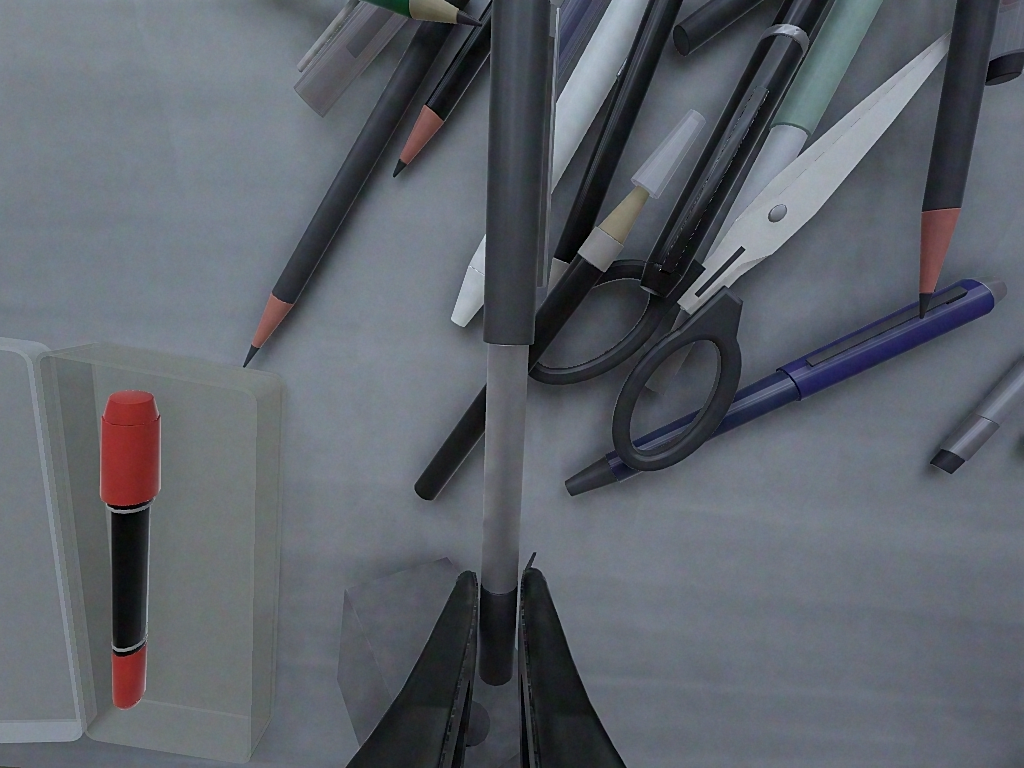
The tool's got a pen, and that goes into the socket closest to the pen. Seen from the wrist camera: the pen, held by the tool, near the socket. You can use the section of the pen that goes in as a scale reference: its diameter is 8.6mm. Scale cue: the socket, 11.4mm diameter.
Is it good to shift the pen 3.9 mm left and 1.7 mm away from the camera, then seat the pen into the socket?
Not yet. Swing the pen's tail end 8.5° right and 3.8° towards the camera, pivoting on its leading end. Then make that move, and push it straight in.
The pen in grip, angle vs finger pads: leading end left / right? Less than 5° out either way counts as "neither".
neither
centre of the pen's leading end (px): (496, 670)
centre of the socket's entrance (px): (468, 722)
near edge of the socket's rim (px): (462, 746)
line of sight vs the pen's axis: 44.5°
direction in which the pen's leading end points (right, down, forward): [-0.04, 0.98, 0.20]
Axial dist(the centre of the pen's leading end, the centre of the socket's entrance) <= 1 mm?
no
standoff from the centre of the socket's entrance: 20.7 mm
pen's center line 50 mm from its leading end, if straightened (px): (537, 485)
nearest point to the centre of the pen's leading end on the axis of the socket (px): (481, 660)
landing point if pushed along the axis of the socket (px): (482, 733)
